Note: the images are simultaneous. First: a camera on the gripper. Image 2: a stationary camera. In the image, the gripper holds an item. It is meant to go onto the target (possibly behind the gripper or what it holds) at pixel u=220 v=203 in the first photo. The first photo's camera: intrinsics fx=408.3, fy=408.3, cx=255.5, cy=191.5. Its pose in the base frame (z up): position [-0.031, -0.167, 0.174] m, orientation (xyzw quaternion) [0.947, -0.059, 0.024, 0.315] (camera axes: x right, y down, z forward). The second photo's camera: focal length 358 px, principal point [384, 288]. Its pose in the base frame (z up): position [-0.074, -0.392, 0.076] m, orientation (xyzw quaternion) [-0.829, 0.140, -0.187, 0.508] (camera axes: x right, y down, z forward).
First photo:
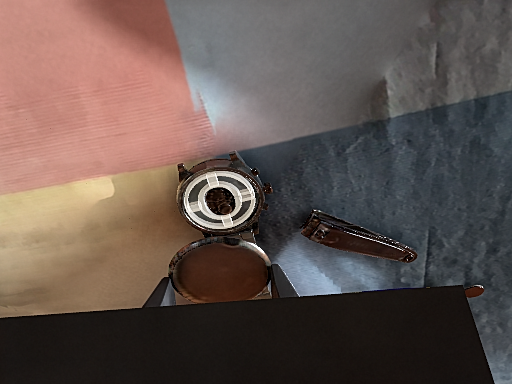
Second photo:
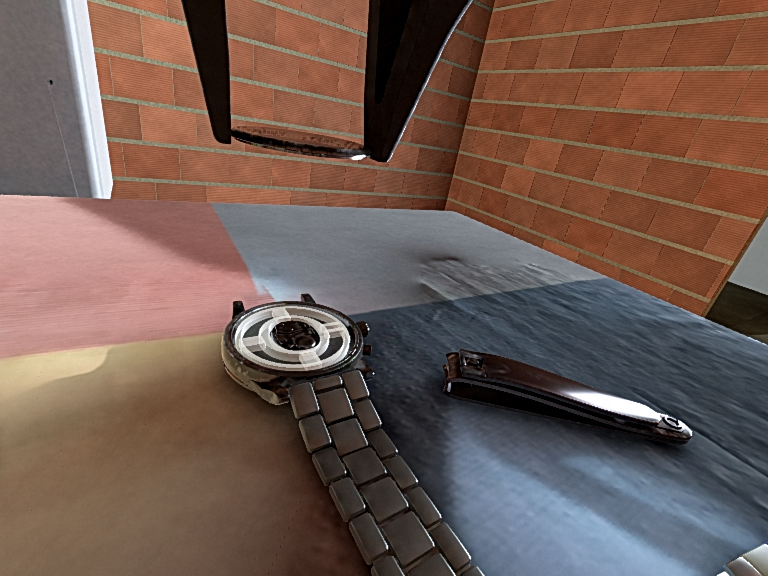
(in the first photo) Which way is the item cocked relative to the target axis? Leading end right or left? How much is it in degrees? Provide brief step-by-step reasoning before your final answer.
Leading end at [220, 272]
10 mm back along its center line: [220, 293]
If it were straight, that would be at [221, 293]
The difference has a component of 0.4 px left
At about 2.78 px/mm, that's 0.4 / 2.78 = 0.1 mm
Its tail end leans asin(0.1 / 10) = 1° that way, so its leading end points right
=> right, 1°
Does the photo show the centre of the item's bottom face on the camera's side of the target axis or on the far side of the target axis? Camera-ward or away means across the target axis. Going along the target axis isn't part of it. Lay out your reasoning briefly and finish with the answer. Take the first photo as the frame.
The first photo: leading end at [220, 272], target at [220, 203]
The second photo: leading end at [303, 146], target at [294, 332]
Let g be the gap along the axis, d the offset away from the first photo's camera, and s the offset to the right in the first photo
s ≈ -0.2 mm
In the first photo it looks 26.3 mm out along the axis: 0.62 g + 0.79 d = 26.3
In the second photo it looks 52.5 mm out along the axis: 0.84 g - 0.54 d + 0.07 s = 52.5
Solving: g = 55.8 mm, d = -10.5 mm
=> camera's side
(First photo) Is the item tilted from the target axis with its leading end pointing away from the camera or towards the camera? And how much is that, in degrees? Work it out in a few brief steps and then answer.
If it were straight, the item would be seen about 48° from end-on
It's seen about 48° from end-on
Its tail end leans 48 - 48 = 0°
=> 0°
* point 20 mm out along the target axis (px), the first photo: [220, 229]
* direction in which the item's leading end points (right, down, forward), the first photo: [-0.07, -0.61, 0.79]
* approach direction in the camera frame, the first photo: [-0.08, -0.59, 0.80]
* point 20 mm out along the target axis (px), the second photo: [299, 276]
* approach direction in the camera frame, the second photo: [-0.17, 0.90, 0.41]
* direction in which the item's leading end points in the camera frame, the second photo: [-0.16, 0.89, 0.43]
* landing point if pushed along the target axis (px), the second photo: [291, 315]
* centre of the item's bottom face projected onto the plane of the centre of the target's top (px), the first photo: [219, 186]
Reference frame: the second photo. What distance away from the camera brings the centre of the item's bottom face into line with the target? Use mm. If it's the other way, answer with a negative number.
-10.2
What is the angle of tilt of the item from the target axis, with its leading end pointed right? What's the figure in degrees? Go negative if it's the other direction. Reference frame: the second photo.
+1
